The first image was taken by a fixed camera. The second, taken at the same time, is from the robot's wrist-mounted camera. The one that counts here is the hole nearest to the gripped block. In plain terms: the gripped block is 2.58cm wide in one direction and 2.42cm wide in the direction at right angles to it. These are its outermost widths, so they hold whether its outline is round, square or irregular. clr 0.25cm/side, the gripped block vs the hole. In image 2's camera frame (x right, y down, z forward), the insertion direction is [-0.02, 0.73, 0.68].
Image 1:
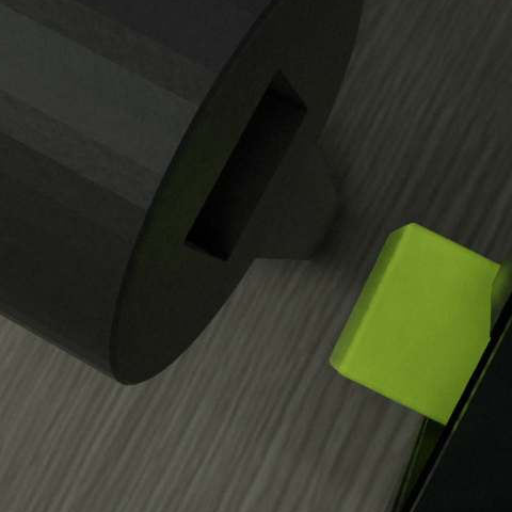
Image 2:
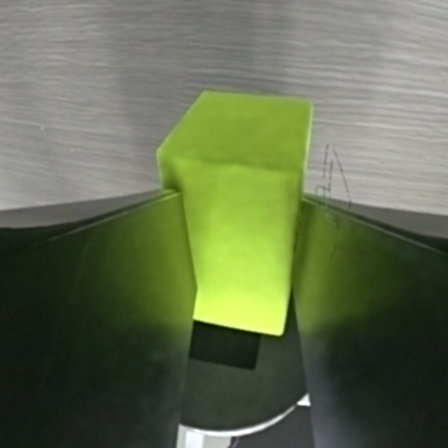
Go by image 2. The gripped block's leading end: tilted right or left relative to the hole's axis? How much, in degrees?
1 degree left

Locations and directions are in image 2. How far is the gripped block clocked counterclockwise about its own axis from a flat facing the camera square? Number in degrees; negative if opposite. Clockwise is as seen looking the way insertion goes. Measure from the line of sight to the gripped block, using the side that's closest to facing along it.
-13

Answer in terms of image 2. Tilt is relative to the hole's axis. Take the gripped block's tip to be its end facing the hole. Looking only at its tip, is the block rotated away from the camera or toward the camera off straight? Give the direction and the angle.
Toward the camera, 11°

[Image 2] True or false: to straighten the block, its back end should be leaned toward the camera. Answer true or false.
true

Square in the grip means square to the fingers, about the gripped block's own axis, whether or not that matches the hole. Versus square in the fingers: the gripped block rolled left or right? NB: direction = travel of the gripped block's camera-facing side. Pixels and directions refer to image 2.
Left

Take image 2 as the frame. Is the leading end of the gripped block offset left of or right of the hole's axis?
Right

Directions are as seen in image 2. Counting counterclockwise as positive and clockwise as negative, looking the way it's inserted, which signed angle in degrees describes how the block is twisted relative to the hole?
-2°

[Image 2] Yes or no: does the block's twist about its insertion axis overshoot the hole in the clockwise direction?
Yes
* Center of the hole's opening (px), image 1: (250, 171)
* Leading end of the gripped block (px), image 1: (365, 295)
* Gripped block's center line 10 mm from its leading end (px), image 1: (424, 324)
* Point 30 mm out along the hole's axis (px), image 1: (421, 261)
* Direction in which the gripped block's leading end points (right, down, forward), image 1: [-0.90, -0.44, -0.02]
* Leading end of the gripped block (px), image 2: (244, 288)
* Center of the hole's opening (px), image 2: (218, 319)
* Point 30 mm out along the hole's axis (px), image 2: (211, 279)
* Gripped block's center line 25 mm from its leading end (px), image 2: (244, 223)
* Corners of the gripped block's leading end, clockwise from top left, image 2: (214, 247), (295, 260), (282, 336), (187, 318)
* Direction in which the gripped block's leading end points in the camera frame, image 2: [-0.02, 0.85, 0.52]
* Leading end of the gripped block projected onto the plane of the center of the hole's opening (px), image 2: (244, 319)
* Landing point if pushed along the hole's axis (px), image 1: (226, 220)

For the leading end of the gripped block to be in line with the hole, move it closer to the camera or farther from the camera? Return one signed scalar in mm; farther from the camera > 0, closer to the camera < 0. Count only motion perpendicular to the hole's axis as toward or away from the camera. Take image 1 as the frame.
-1
